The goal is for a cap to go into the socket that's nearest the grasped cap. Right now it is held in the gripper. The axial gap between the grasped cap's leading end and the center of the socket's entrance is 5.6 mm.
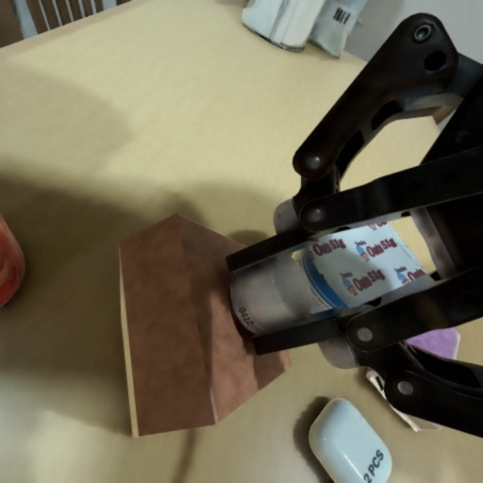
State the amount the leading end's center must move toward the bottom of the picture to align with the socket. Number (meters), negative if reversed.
+0.0040
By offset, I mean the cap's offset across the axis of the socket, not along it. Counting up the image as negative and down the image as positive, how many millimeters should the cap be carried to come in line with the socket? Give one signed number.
+4.0 mm
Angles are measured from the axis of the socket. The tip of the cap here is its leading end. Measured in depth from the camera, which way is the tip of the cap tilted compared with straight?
Away from the camera
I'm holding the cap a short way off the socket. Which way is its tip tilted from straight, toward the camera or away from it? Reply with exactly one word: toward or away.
away
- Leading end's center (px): (253, 299)
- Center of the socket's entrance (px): (246, 310)
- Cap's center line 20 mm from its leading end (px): (288, 288)
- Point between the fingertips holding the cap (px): (249, 300)
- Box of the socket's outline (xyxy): [228, 277, 261, 346]
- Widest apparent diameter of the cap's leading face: 69 px
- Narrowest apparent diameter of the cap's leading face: 42 px
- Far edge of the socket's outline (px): (257, 306)
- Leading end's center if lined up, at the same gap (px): (256, 307)
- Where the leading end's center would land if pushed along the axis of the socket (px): (243, 302)
